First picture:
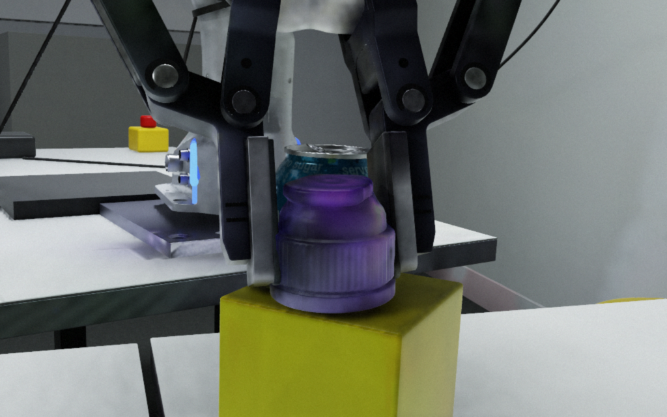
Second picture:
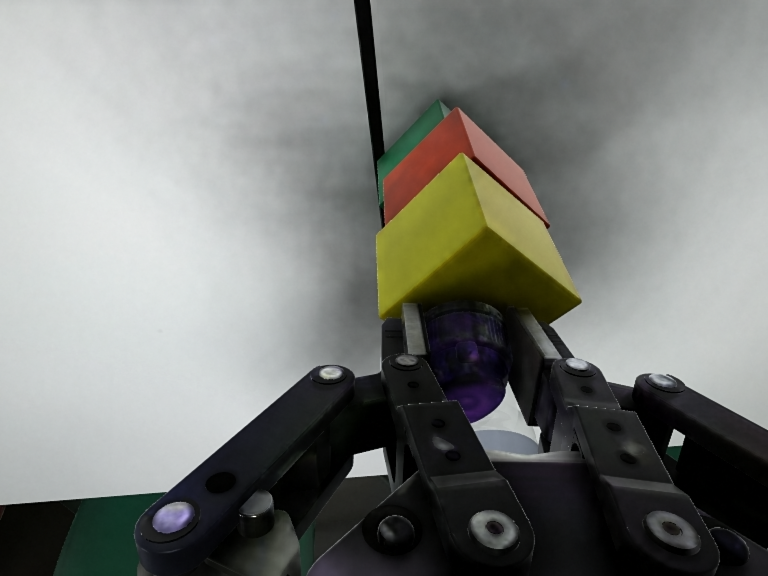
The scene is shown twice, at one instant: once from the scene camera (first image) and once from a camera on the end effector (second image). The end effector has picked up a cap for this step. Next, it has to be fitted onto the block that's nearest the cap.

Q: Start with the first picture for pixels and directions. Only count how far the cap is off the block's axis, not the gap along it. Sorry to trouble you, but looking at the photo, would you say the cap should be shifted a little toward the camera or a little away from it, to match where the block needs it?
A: away
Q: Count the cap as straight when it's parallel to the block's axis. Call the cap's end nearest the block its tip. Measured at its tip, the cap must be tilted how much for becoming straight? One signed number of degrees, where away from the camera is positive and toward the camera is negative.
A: -2°
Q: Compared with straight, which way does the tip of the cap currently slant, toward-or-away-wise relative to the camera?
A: Away from the camera
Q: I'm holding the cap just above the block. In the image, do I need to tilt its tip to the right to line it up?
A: No
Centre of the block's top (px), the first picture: (348, 288)
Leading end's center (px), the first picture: (332, 291)
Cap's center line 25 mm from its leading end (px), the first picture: (332, 195)
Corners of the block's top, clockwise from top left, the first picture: (217, 295), (312, 256), (464, 282), (401, 335)
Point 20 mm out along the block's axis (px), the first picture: (352, 216)
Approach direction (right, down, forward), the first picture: [-0.04, 0.98, 0.18]
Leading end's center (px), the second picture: (459, 331)
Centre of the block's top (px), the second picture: (480, 311)
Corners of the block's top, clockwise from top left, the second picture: (377, 319), (486, 225), (584, 302), (475, 375)
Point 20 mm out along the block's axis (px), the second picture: (492, 356)
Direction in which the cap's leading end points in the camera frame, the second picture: [0.01, -0.69, 0.73]
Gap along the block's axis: 2.0 mm
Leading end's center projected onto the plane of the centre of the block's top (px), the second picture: (459, 327)
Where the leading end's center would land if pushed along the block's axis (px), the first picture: (332, 298)
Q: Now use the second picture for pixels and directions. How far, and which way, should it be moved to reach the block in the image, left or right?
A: 8.4 mm right
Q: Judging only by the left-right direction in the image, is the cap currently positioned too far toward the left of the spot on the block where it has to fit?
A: Yes
